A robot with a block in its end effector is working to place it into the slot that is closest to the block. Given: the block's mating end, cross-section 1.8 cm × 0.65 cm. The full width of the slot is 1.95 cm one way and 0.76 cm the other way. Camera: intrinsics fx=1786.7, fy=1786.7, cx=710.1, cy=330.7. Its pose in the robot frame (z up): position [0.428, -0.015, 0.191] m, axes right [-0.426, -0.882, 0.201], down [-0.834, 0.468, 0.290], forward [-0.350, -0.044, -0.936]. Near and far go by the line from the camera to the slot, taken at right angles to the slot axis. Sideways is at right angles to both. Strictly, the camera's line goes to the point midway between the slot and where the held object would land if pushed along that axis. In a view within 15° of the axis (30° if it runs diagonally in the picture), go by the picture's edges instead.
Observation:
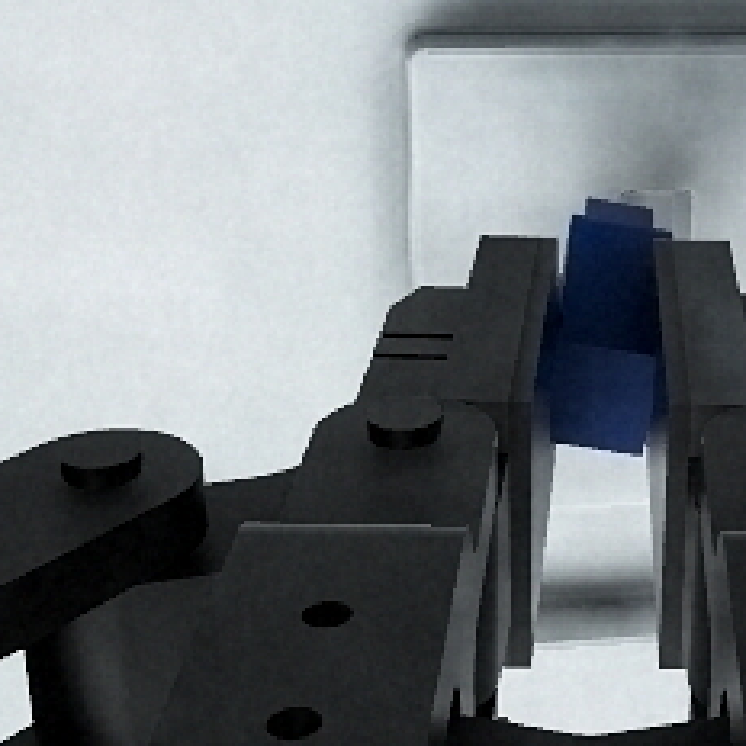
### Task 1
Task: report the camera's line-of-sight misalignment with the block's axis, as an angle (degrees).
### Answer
21
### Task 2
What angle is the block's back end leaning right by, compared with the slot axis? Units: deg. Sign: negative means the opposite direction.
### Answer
-11
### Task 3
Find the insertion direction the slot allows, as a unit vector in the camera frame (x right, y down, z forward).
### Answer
[-0.20, -0.29, 0.94]
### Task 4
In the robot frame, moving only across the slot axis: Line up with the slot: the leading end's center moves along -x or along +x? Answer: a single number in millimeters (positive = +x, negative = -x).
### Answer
-4.8
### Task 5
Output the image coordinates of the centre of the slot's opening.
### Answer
[655, 282]
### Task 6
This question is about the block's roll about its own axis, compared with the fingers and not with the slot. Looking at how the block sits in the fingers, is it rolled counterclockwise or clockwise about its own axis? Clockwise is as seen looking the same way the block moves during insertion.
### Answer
clockwise
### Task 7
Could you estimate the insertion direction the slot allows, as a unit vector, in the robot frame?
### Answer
[0.00, 0.00, -1.00]
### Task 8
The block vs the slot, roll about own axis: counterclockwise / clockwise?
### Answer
clockwise
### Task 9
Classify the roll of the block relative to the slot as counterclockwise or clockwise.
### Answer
clockwise
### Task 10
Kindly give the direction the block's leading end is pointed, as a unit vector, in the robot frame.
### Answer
[0.02, -0.18, -0.98]
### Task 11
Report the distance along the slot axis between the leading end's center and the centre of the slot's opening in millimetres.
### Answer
8.6 mm
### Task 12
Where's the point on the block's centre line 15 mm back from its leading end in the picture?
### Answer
[602, 348]
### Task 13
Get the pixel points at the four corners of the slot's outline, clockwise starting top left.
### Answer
[620, 191], [693, 190], [689, 370], [618, 373]
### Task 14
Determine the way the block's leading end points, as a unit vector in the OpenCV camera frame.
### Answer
[-0.04, -0.39, 0.92]
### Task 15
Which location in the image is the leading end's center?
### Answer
[604, 288]
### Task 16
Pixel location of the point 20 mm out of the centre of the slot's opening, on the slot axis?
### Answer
[692, 339]
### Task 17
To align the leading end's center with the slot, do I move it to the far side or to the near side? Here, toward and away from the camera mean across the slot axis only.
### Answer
far side
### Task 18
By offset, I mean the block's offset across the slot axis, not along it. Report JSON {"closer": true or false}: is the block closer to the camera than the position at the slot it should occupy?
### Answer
{"closer": true}
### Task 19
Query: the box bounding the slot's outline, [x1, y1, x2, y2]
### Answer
[618, 190, 693, 373]
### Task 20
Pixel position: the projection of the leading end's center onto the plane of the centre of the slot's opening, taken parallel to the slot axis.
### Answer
[592, 265]
